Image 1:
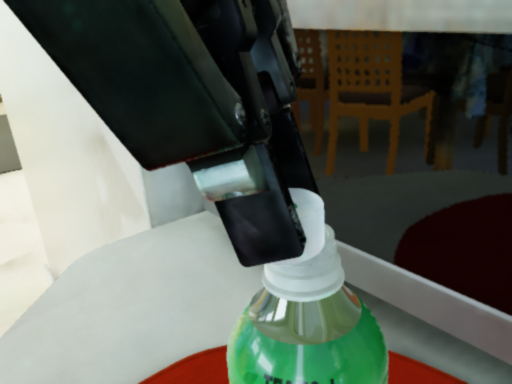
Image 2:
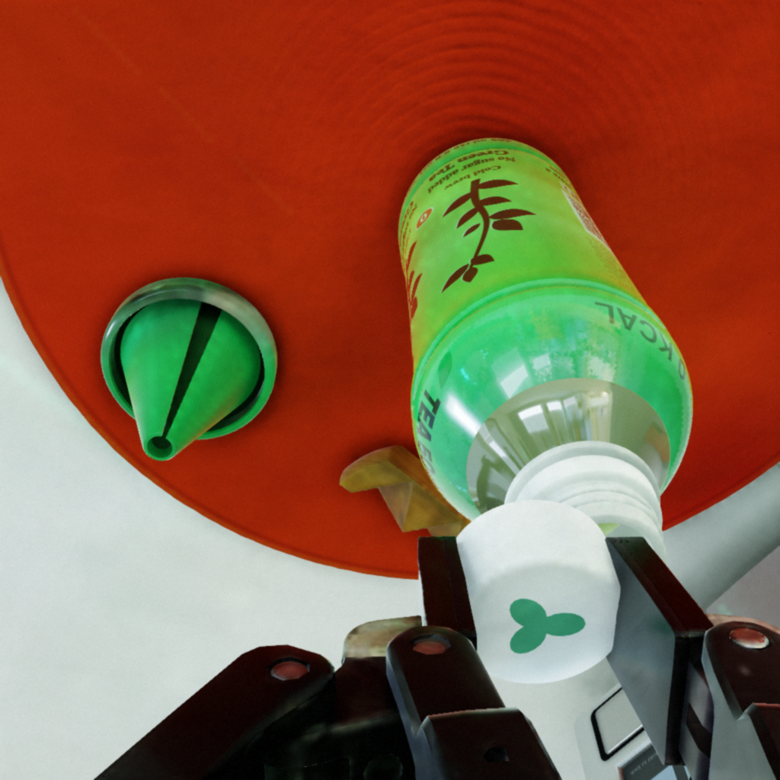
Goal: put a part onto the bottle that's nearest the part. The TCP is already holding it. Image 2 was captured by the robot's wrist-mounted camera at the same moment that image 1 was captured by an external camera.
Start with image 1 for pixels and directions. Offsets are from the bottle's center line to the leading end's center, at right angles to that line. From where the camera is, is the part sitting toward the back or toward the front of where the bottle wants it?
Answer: front

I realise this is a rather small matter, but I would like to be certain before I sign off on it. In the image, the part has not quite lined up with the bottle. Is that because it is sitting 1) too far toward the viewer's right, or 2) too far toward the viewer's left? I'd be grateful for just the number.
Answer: 2

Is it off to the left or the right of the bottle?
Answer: left
